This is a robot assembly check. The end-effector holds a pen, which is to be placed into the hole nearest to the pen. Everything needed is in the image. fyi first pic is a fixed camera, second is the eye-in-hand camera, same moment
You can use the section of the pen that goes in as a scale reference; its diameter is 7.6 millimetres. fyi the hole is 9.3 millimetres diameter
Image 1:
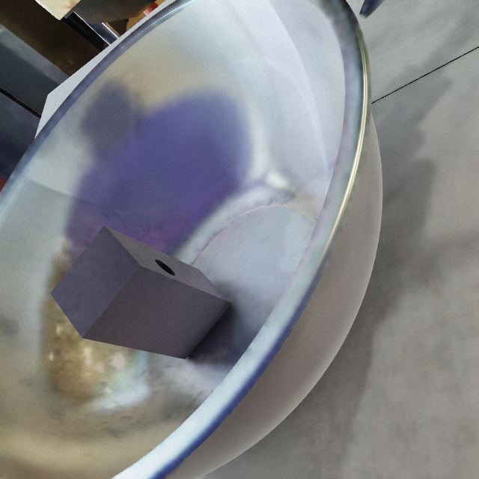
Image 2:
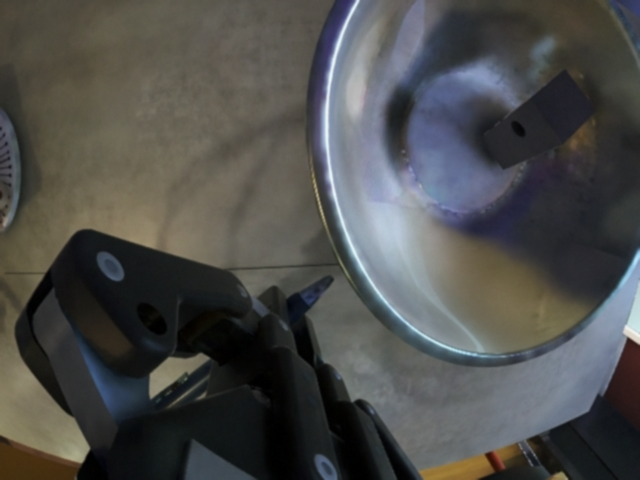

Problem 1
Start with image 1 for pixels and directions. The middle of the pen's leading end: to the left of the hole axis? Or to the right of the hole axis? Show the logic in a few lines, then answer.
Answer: Leading end at [362, 16], hole at [165, 267]
Gap along the axis ≈ 112.5 mm
Pushed straight in, it lands at [160, 266]
Its miss has a component of 4.6 px to the left
Scale that way ≈ 2.75 px/mm
Offset = 4.6 / 2.75 = 1.7 mm
Answer: Left
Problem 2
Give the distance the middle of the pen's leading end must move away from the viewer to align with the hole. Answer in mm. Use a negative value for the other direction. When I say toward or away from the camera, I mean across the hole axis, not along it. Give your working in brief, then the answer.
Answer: Image 1: leading end at [362, 16], hole at [165, 267]
Image 2: leading end at [332, 277], hole at [518, 129]
Let g be the gap along the axis, d the offset away from image 1's camera, and s the offset to the right in image 1
s ≈ -1.7 mm
In image 1 it looks 109.5 mm out along the axis: 0.98 g + 0.2 d = 109.5
In image 2 it looks -0.6 mm across the axis (down is positive): 0.54 d - 0.84 s = -0.6
Solving: g = 112.5 mm, d = -3.8 mm
Answer: 3.8
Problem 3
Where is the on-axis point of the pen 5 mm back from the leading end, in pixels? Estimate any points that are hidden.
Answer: [371, 3]
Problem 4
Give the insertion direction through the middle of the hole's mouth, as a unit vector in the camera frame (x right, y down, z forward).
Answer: [-0.63, 0.77, 0.08]
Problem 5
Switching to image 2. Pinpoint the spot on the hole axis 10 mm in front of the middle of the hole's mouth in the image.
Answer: [505, 140]
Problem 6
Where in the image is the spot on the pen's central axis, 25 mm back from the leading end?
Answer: [287, 313]
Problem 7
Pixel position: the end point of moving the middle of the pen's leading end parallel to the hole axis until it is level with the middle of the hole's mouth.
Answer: [520, 125]
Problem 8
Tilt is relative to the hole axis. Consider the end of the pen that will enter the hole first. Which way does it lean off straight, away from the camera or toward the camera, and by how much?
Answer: Away from the camera, 5°
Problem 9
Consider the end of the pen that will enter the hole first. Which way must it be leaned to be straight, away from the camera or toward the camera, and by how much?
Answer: Toward the camera, 5°
